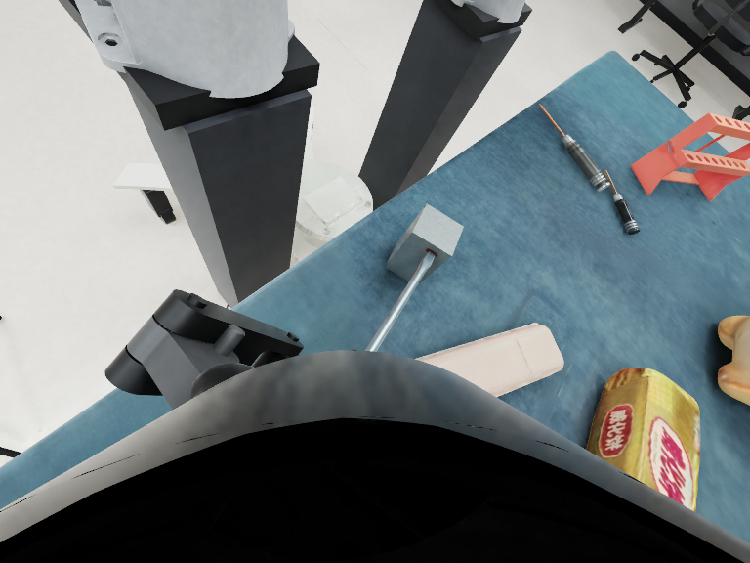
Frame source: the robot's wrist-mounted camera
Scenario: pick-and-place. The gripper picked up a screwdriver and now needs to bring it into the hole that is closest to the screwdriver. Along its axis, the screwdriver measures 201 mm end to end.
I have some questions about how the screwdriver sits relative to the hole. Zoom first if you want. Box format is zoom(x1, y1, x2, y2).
zoom(380, 210, 480, 310)
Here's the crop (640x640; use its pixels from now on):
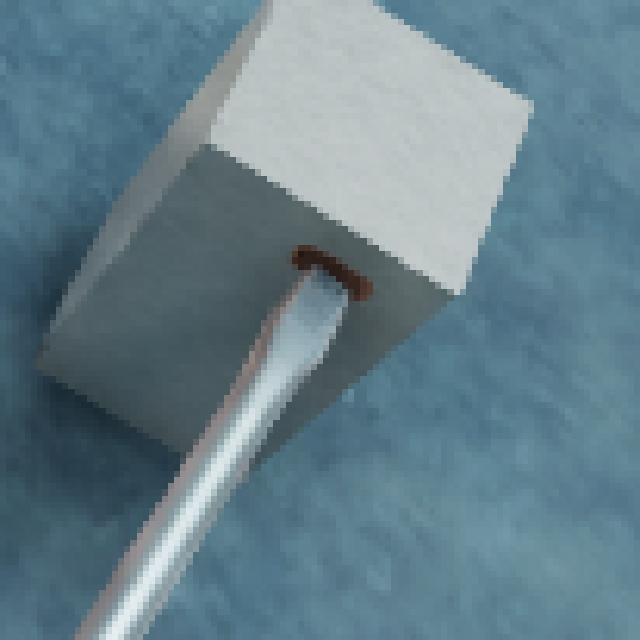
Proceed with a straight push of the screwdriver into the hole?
Not yet. Swing the screwdriver's back end 5° to the right and 8° away from the viewer, pivoting on its leading end. Then guide it straight in.
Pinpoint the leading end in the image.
[331, 279]
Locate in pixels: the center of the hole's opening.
[330, 273]
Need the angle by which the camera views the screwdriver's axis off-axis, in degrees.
45
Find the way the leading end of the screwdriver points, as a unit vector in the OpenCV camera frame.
[0.48, -0.66, 0.57]
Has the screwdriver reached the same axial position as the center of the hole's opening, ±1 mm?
Yes
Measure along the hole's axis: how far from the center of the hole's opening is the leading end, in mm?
1 mm
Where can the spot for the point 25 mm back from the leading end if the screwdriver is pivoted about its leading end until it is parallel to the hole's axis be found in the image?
[261, 439]
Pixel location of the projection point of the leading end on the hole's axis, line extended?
[329, 277]
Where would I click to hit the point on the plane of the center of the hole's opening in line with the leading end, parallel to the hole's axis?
[333, 275]
